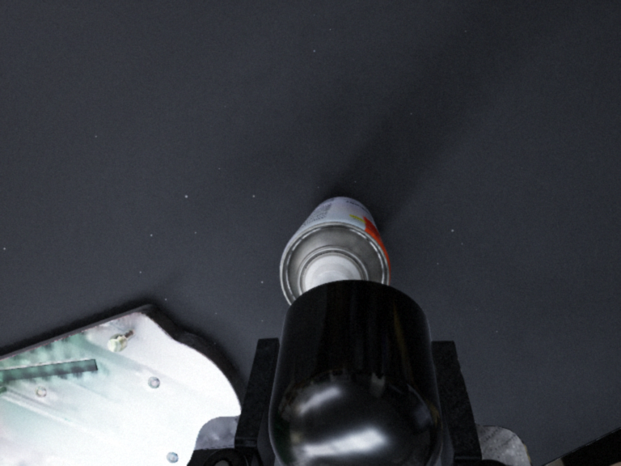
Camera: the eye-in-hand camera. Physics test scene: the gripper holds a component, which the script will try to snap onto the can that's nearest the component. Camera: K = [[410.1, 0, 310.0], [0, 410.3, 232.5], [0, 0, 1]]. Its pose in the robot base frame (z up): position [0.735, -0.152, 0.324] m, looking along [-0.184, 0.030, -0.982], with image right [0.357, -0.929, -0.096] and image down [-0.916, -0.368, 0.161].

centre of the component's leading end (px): (355, 333)
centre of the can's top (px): (331, 292)
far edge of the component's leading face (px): (351, 377)
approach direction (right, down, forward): [0.10, -0.16, 0.98]
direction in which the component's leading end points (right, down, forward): [0.10, -0.58, 0.81]
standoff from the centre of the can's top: 16 mm
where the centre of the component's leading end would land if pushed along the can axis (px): (354, 317)
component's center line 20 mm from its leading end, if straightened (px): (355, 358)
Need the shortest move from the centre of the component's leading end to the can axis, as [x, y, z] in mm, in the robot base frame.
[6.4, 12.4, 0.0]
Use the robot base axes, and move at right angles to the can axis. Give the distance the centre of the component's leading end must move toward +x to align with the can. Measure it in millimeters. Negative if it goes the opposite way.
6
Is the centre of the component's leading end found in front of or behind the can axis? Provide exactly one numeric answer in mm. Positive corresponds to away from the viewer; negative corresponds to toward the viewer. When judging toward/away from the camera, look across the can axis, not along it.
10
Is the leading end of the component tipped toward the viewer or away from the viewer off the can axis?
toward
